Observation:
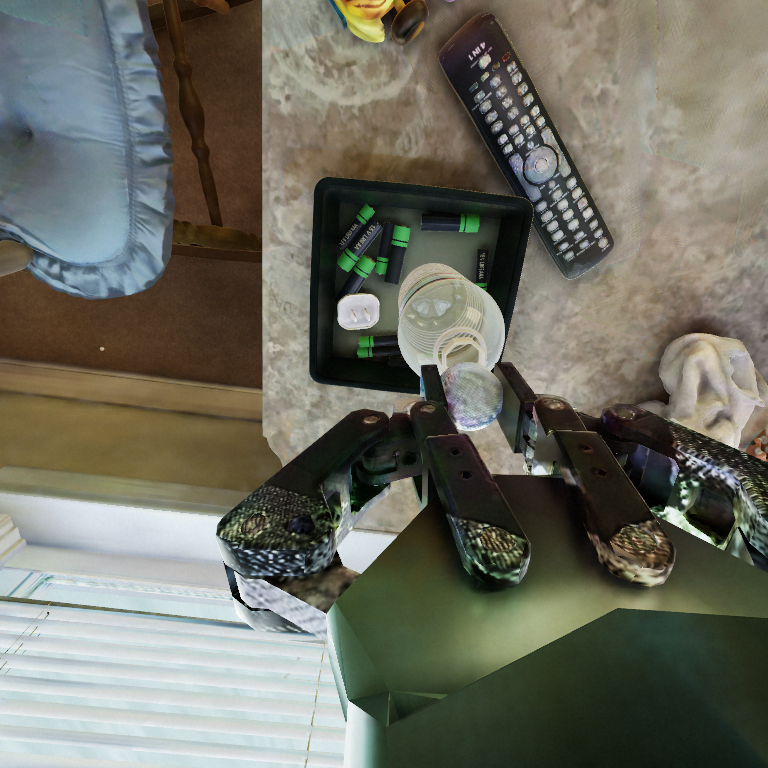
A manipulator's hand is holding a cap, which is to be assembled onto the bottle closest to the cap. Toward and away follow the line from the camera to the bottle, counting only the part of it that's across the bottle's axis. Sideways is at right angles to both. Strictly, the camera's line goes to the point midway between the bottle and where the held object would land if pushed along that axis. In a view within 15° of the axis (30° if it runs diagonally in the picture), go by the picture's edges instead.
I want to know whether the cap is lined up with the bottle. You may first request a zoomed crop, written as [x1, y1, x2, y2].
[390, 290, 540, 440]
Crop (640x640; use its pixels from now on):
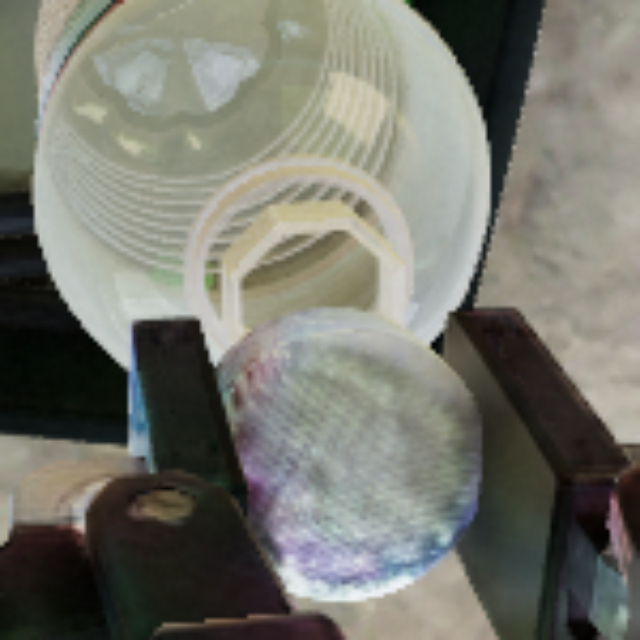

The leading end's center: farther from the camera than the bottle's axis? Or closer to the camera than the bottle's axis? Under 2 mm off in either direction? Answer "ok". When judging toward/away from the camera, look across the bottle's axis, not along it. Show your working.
Leading end at (324,441), bottle at (315,304)
Gap along the axis ≈ 32.9 mm
Pushed straight on, it lands at (277,328)
Its miss has a component of 6.8 px farther from the camera
Scale that way ≈ 8.05 px/mm
Offset = 6.8 / 8.05 = 0.8 mm
So: ok

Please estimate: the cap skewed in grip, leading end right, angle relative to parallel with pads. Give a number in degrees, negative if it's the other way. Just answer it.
0

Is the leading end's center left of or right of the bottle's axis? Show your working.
Leading end at (324,441), bottle at (315,304)
Gap along the axis ≈ 32.9 mm
Pushed straight on, it lands at (277,328)
Its miss has a component of 44.7 px left
Scale that way ≈ 8.79 px/mm
Offset = 44.7 / 8.79 = 5.1 mm
So: left

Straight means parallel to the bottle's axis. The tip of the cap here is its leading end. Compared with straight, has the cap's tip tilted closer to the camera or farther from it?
Farther from the camera.

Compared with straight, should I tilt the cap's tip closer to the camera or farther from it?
Closer to the camera.

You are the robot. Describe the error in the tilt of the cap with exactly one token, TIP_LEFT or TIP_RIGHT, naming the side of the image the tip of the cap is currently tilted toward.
TIP_LEFT

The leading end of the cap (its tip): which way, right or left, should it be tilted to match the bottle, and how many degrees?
Right, 5°
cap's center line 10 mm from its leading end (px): (345,468)
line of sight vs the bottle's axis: 21°
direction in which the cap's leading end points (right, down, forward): [0.02, -0.22, 0.97]
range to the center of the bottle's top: 19.5 cm
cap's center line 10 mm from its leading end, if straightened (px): (342,485)
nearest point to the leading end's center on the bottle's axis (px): (370,413)
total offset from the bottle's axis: 5.2 mm
